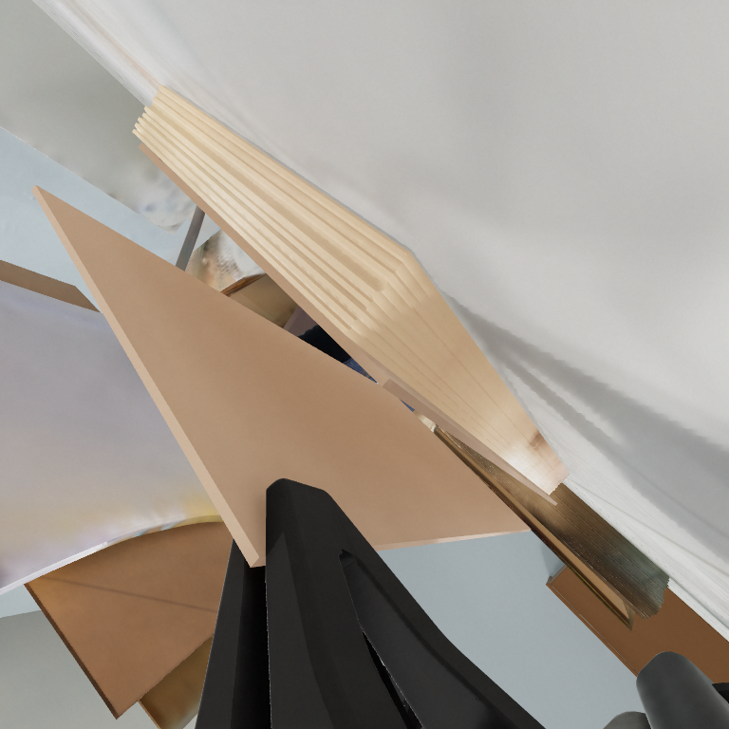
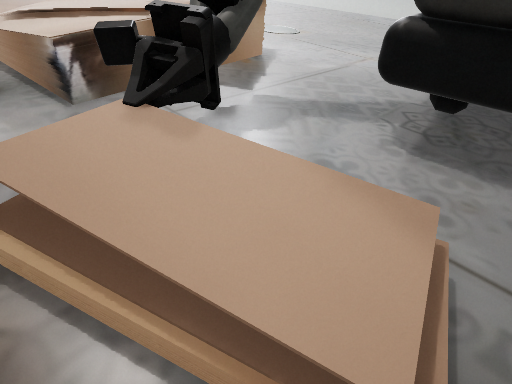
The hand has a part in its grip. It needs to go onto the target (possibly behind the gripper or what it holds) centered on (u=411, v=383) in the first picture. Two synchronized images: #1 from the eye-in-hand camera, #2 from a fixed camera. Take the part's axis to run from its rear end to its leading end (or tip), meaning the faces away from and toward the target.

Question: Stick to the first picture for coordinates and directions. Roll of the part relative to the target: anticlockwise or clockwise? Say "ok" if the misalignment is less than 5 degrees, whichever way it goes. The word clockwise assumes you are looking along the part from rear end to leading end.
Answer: ok
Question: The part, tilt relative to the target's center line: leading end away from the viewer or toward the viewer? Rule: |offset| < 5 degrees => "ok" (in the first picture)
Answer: ok
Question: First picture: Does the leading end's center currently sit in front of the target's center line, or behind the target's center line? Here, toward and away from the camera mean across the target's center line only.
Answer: in front
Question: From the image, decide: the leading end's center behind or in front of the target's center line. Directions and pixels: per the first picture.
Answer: in front
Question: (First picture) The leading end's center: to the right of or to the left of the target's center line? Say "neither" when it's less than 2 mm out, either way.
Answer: left
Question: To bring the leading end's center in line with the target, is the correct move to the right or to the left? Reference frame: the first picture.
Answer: right
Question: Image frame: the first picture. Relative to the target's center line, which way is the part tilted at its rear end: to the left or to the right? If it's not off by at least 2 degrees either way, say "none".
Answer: none
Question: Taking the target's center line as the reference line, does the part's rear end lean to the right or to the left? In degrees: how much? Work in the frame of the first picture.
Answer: 0 degrees
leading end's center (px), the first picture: [371, 418]
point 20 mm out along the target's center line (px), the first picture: [384, 413]
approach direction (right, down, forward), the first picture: [0.66, -0.75, -0.07]
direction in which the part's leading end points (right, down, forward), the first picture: [0.65, -0.75, -0.09]
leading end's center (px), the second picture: [203, 185]
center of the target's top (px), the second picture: [220, 229]
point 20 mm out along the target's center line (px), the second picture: [221, 203]
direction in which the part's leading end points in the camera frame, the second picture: [-0.10, 0.81, 0.58]
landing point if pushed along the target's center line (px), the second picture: [203, 215]
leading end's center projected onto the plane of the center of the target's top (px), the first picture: [406, 380]
